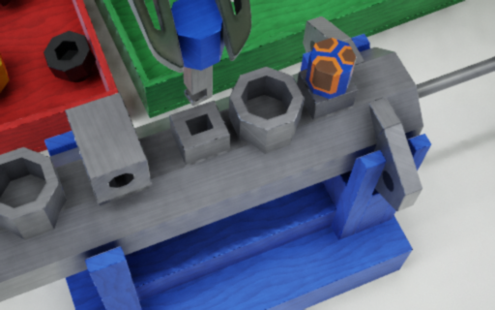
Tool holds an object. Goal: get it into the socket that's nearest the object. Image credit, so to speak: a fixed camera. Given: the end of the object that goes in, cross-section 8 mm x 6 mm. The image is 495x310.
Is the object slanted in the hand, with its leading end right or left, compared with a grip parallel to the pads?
left
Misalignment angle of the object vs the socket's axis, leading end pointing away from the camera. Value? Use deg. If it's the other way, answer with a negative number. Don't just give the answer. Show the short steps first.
If it were straight, the object would be seen about 33° from end-on
It's seen about 34° from end-on
Its top leans 34 - 33 = 1° farther from the camera, so its leading end points closer to the camera
=> -1
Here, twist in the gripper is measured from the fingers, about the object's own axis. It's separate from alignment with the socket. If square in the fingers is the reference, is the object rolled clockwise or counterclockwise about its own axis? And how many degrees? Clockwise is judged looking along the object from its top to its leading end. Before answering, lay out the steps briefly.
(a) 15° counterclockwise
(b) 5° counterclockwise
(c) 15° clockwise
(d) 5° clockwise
Across its leading end, its midline runs from (188, 100) to (208, 90)
Square in the fingers, that would run from (187, 98) to (209, 92)
So it's rolled about 15° counterclockwise
=> a
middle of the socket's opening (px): (199, 124)
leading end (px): (198, 95)
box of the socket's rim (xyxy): [185, 113, 213, 135]
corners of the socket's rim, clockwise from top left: (185, 121), (207, 113), (213, 128), (191, 135)
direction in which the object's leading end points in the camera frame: [-0.05, 0.48, 0.87]
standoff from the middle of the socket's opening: 20.8 mm
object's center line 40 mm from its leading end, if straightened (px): (195, 22)
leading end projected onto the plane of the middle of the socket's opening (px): (199, 126)
